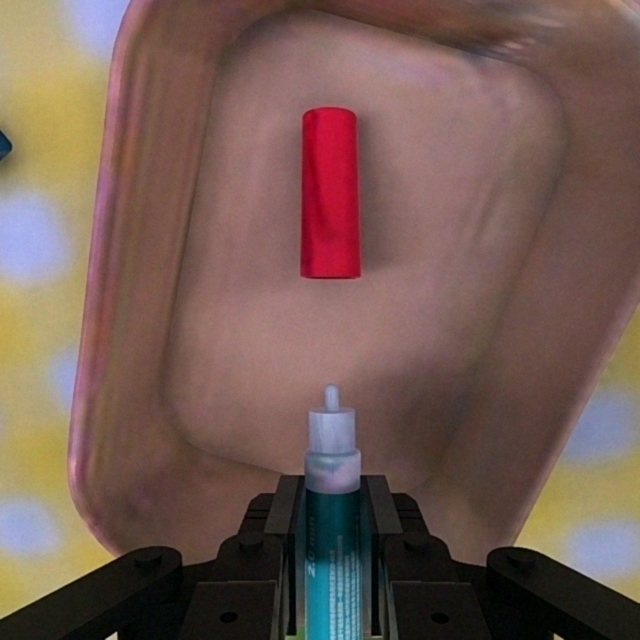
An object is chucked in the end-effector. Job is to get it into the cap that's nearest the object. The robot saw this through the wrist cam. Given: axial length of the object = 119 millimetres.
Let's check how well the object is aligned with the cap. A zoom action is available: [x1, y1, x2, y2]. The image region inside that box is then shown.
[170, 220, 500, 550]
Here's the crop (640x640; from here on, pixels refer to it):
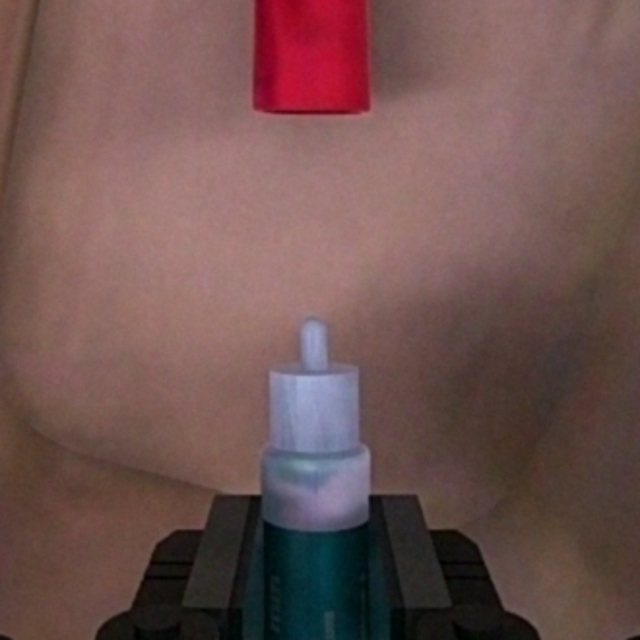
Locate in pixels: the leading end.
[313, 316]
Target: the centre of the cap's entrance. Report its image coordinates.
[311, 111]
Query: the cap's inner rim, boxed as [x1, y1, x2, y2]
[261, 109, 361, 114]
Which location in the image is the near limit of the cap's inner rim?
[311, 109]
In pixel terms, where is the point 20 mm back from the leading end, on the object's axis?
[314, 460]
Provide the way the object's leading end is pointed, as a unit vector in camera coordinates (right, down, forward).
[-0.01, -1.00, 0.01]
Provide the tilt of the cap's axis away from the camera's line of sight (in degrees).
87
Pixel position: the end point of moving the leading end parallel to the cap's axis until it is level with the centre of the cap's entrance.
[312, 112]
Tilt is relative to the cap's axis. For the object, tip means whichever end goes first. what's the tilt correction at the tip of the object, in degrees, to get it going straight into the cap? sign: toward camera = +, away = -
+2°
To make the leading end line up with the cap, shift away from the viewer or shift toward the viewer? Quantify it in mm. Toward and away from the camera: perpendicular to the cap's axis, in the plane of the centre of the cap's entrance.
Can't tell exactly from this view: somewhere between 9.0 mm toward and 14.0 mm away. A closer look or another angle would help.
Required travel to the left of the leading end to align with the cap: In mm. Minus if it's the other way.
+0.1
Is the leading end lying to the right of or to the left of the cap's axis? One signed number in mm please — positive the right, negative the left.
+0.1
